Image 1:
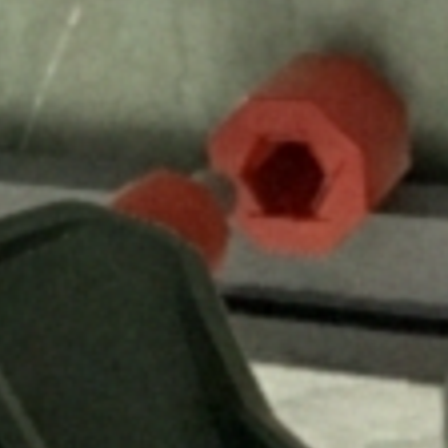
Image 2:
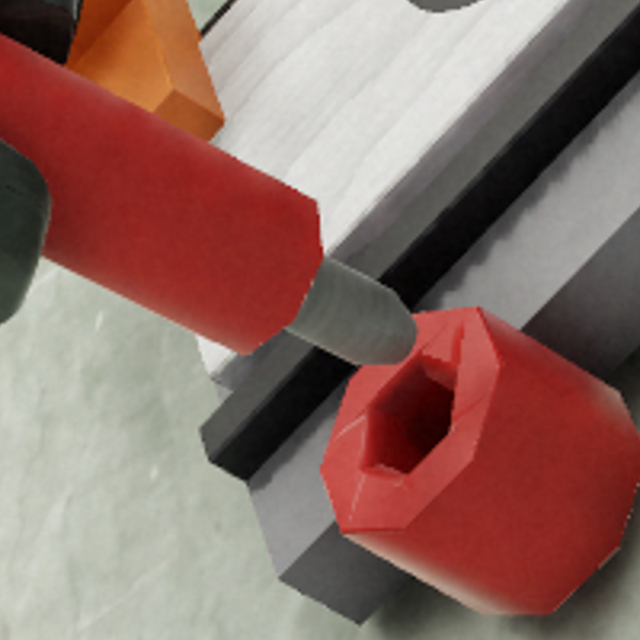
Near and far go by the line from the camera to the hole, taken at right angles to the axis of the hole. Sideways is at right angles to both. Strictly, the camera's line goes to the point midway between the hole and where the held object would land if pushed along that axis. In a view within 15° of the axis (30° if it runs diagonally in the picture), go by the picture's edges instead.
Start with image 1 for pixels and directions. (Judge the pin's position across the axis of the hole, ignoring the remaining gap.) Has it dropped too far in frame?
No
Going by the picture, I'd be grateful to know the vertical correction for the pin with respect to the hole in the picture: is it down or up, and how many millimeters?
Down, 3.9 mm
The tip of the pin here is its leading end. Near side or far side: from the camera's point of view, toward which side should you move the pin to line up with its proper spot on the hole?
Near side
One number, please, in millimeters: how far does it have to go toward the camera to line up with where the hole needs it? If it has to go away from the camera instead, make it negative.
+3.4 mm
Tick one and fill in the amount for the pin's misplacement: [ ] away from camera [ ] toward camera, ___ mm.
Away from camera, 3.4 mm
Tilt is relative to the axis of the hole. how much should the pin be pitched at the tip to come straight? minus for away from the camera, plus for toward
+4°
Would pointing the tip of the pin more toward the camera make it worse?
No
